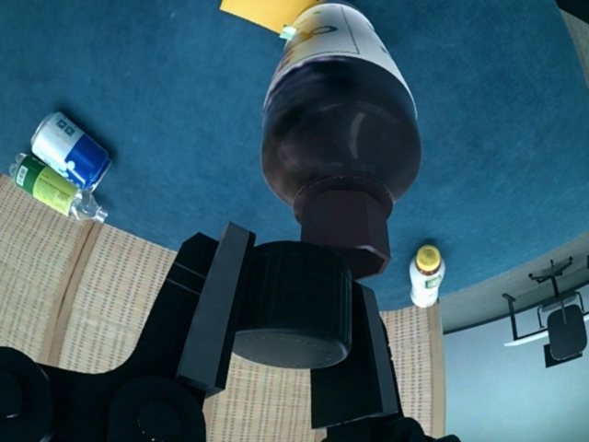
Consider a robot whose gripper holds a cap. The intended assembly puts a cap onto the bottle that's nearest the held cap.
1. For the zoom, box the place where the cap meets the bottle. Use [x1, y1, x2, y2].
[140, 140, 420, 420]
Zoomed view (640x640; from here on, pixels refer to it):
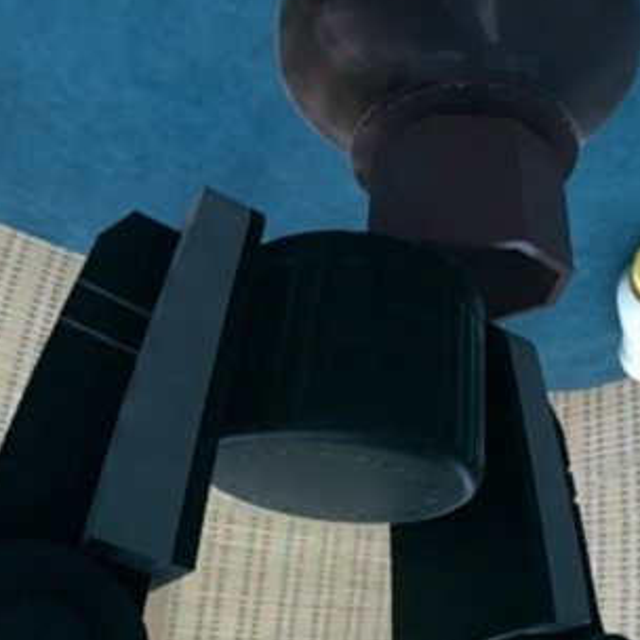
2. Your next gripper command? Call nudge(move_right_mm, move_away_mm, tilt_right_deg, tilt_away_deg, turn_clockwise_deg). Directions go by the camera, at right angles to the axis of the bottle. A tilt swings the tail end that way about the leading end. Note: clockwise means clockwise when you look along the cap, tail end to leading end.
nudge(13.1, 1.2, 0, 12, 0)
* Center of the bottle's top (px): (466, 289)
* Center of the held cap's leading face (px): (349, 320)
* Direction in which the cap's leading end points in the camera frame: [0.10, -0.70, 0.71]
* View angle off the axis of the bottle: 66°
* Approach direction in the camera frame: [0.09, -0.83, 0.55]
